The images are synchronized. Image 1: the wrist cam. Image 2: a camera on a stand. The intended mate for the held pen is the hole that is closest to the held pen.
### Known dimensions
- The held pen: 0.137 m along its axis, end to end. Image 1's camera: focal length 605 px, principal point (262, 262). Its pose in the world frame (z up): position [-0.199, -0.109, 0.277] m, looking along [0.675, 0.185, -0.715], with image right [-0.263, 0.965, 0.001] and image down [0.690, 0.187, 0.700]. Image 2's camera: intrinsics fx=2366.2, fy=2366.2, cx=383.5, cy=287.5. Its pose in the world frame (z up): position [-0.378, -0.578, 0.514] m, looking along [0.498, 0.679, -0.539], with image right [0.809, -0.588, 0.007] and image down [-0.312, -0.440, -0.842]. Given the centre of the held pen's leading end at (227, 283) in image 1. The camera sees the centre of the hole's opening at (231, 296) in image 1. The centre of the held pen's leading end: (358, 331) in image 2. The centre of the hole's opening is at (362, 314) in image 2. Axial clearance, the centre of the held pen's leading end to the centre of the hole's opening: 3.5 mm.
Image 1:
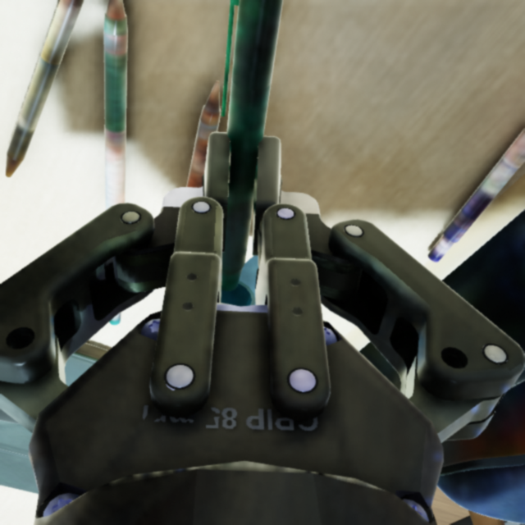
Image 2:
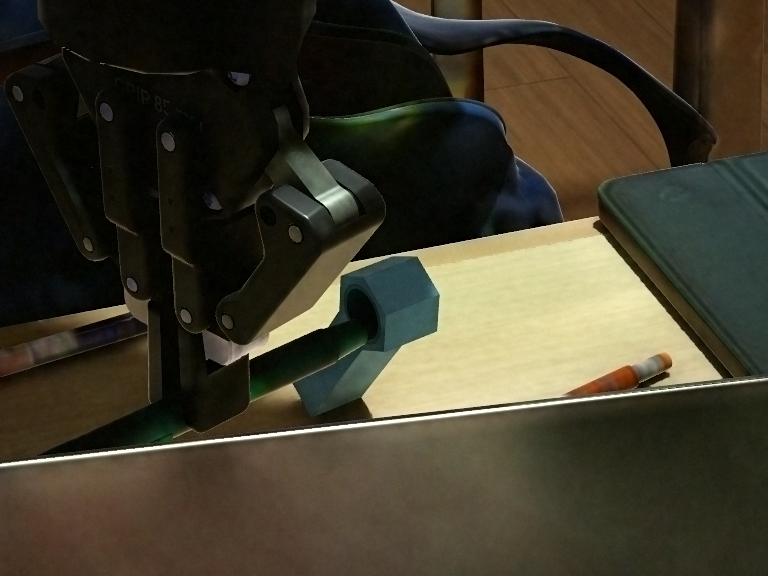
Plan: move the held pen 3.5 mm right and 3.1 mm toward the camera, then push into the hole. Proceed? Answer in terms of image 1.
Not yet. Swing the held pen's back end 7° right and 6° away from the camera, pivoting on its leading end. Then make that move, and guide it straight in.
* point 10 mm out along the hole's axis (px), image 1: (237, 280)
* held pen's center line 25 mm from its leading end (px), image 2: (299, 358)
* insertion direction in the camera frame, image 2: [0.81, -0.31, 0.50]
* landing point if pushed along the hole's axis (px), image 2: (367, 328)
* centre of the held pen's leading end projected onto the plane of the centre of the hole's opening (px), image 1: (225, 288)
